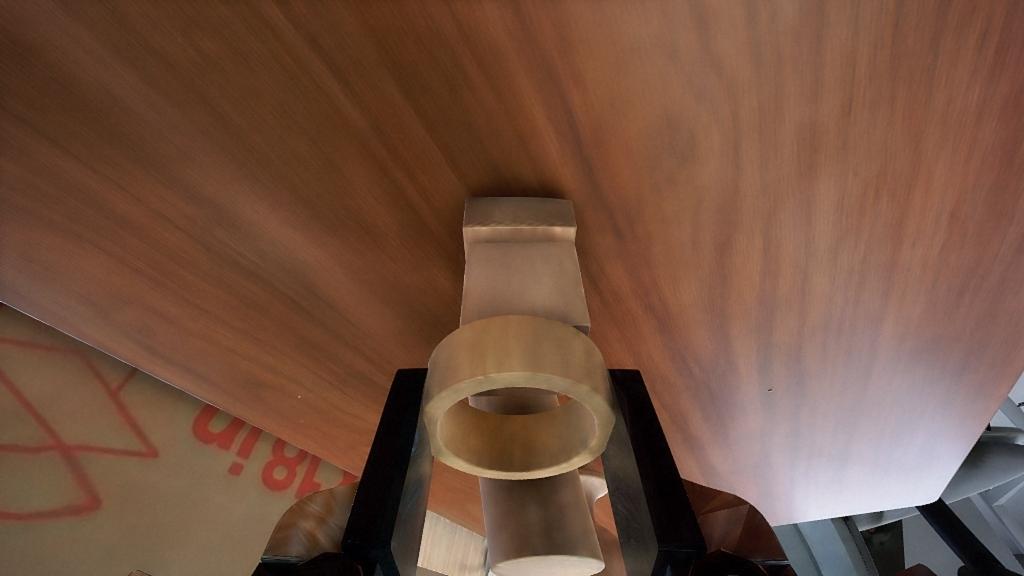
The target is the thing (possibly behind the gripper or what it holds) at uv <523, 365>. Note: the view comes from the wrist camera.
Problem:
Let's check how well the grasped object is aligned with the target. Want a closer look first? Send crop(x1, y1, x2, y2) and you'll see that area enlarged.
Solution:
crop(410, 250, 690, 530)
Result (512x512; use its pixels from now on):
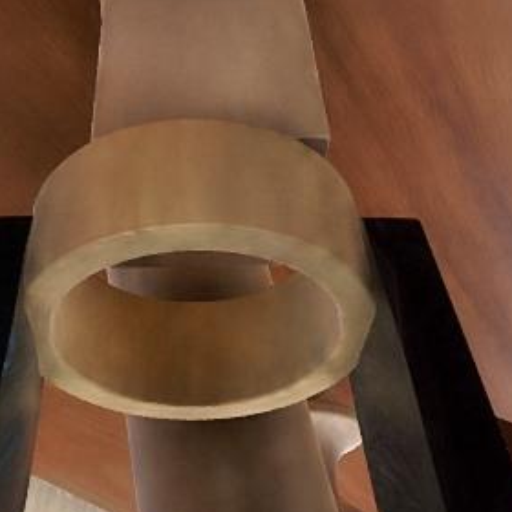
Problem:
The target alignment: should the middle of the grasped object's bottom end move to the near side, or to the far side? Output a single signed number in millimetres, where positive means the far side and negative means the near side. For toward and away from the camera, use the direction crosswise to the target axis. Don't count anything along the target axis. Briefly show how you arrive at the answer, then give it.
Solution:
Leading end at (194, 228), target at (208, 211)
Gap along the axis ≈ 2.5 mm
Pushed straight on, it lands at (193, 211)
Its miss has a component of 0.2 px to the far side
Scale that way ≈ 4.44 px/mm
Offset = 0.2 / 4.44 = 0.0 mm
=> 0.0
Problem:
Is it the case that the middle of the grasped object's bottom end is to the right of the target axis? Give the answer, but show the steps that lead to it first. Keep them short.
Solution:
Leading end at (194, 228), target at (208, 211)
Gap along the axis ≈ 2.5 mm
Pushed straight on, it lands at (193, 211)
Its miss has a component of 14.7 px left
Scale that way ≈ 7.74 px/mm
Offset = 14.7 / 7.74 = 1.9 mm
=> No
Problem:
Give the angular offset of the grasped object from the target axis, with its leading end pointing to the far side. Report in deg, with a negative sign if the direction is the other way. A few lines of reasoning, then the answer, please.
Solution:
If it were straight, the grasped object would be seen about 57° from end-on
It's seen about 53° from end-on
Its back end leans 57 - 53 = 4° to the near side, so its leading end points to the far side
=> +4
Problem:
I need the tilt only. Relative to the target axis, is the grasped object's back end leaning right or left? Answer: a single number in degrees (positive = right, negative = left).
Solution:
0
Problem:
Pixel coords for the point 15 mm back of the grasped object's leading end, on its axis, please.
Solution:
(196, 337)
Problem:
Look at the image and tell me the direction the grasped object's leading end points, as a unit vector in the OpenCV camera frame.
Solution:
[-0.01, -0.66, 0.76]
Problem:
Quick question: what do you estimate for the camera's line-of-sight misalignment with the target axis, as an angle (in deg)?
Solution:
56°
